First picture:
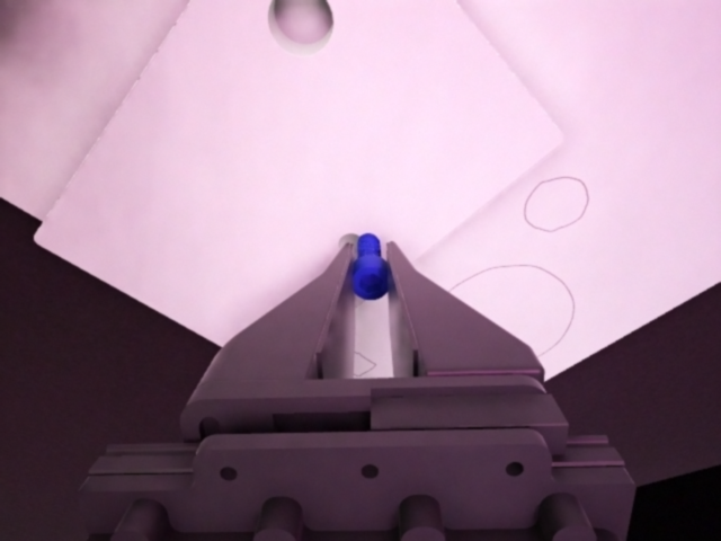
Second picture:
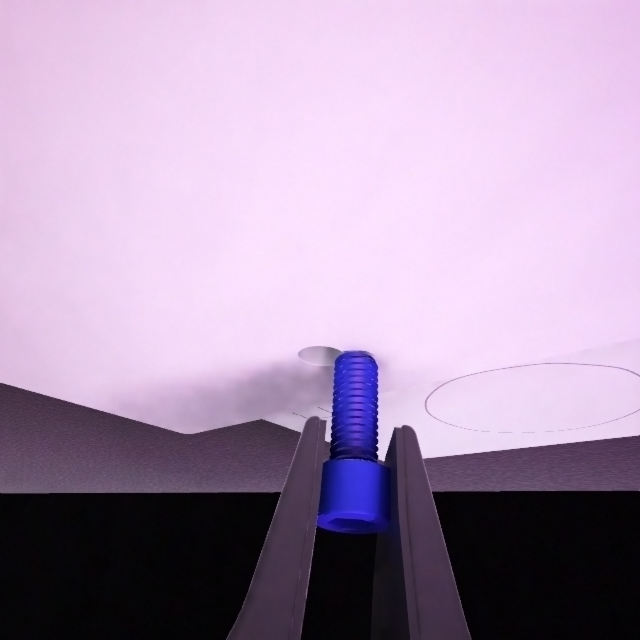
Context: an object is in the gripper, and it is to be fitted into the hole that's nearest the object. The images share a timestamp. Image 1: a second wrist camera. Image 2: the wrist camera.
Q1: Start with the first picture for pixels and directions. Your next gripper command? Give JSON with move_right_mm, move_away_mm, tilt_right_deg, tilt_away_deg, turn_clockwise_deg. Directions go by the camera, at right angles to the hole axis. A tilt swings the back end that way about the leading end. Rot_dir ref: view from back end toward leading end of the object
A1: {"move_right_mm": -6.3, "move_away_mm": 1.1, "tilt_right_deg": 1, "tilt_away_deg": 8, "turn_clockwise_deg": 0}
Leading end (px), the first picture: [368, 243]
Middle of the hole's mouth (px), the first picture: [351, 244]
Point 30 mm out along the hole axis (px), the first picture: [352, 299]
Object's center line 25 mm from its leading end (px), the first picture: [370, 279]
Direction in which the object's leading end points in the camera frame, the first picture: [-0.01, -0.50, 0.87]
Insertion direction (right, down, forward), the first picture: [-0.02, -0.61, 0.79]
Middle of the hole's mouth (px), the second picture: [321, 356]
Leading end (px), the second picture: [356, 363]
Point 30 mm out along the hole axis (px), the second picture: [310, 532]
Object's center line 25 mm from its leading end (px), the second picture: [352, 504]
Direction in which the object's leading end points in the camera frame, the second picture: [0.07, -0.81, 0.59]
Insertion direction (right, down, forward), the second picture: [0.06, -0.88, 0.47]
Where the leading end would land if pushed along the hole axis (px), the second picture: [356, 357]
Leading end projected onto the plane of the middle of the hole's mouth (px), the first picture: [368, 241]
